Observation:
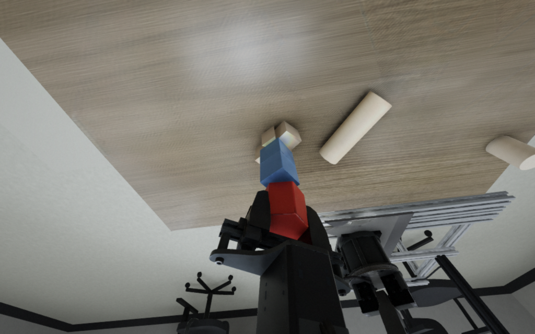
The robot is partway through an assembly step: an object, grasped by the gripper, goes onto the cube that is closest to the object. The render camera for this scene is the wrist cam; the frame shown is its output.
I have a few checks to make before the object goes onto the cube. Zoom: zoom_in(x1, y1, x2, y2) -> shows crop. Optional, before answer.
zoom_in(230, 130, 330, 230)
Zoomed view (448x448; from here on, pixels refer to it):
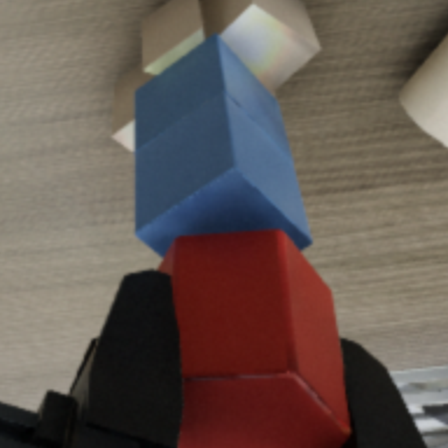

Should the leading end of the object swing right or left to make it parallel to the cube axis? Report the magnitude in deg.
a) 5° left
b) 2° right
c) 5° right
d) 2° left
a

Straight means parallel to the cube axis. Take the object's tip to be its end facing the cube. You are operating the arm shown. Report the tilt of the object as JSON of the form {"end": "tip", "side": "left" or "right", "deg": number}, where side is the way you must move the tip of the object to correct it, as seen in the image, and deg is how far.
{"end": "tip", "side": "left", "deg": 5}

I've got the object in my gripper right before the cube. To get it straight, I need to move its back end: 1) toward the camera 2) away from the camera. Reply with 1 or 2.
2

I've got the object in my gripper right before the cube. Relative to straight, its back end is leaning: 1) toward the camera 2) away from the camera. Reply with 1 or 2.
1

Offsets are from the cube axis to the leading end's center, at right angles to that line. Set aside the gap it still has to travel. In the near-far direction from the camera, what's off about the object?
It's too far from the camera.
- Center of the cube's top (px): (224, 240)
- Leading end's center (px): (235, 296)
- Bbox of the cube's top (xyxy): [131, 166, 316, 304]
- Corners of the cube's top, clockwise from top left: (131, 236), (235, 166), (316, 244), (215, 304)
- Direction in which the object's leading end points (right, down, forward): [0.06, -0.57, 0.82]
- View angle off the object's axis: 44°
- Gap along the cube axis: 6 mm
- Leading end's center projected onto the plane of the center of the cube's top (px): (232, 279)
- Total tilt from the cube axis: 6°
